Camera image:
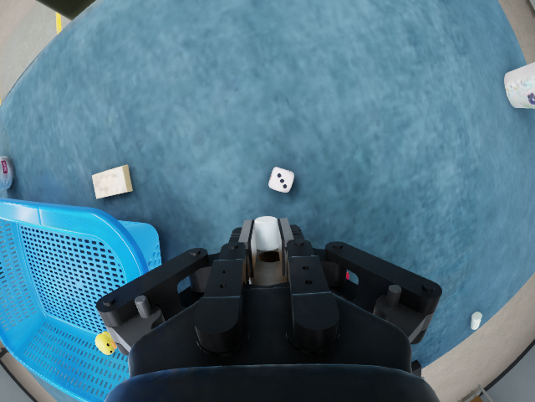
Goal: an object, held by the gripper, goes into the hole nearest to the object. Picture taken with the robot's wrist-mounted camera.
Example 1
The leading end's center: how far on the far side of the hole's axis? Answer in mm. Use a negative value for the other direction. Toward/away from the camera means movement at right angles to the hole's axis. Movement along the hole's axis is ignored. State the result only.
-2.2
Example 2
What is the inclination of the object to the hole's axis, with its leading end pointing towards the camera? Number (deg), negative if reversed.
-1
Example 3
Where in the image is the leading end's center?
[267, 245]
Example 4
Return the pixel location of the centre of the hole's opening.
[270, 256]
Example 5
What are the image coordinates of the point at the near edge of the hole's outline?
[271, 262]
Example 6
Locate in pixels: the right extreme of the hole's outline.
[283, 255]
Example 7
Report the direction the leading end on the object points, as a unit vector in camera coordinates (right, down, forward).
[0.04, 0.98, 0.21]
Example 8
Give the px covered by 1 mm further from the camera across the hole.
0.6
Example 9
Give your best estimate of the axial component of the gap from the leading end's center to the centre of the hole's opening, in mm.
9.0 mm
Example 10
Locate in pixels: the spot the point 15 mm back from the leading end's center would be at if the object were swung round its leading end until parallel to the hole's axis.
[266, 224]
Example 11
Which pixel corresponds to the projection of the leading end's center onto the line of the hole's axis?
[270, 244]
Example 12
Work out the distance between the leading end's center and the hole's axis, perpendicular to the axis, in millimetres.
2.9 mm
